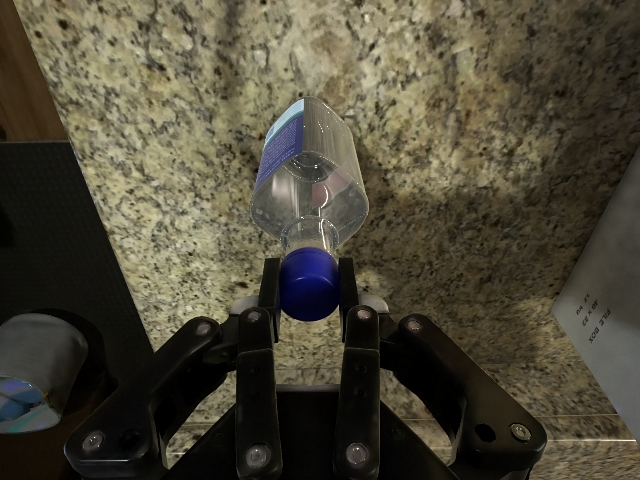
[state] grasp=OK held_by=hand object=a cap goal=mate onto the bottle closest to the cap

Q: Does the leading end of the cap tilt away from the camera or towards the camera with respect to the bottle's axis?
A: away

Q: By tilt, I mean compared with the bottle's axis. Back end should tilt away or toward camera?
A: away

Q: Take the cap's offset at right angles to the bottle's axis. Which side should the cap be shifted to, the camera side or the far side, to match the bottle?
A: The camera side, 1.9 mm.

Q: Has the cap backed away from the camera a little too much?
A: Yes

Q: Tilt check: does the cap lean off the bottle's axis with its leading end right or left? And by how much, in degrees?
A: 0°
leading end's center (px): [308, 272]
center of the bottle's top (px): [309, 264]
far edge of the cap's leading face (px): [308, 295]
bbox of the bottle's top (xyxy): [285, 244, 334, 282]
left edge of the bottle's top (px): [285, 264]
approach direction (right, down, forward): [-0.02, -0.59, 0.81]
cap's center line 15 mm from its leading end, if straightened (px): [308, 292]
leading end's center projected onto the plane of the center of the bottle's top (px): [308, 267]
